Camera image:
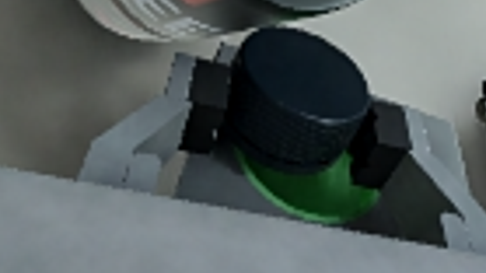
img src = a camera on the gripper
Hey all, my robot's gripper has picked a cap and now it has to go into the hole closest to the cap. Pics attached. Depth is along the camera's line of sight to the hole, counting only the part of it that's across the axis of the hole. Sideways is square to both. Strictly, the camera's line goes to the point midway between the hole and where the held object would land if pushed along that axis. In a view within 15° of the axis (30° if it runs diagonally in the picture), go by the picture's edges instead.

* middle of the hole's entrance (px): (310, 147)
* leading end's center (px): (281, 118)
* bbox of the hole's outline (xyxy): [239, 91, 378, 216]
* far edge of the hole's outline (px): (332, 104)
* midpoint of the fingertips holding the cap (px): (293, 94)
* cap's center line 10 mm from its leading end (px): (295, 93)
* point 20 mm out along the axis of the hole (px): (339, 100)
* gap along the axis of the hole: 4.3 mm
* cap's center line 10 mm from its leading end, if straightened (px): (294, 94)
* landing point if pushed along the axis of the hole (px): (276, 128)
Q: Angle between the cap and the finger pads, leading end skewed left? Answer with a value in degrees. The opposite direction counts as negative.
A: 4
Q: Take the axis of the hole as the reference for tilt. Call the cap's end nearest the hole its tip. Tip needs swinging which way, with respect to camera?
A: Away from the camera.
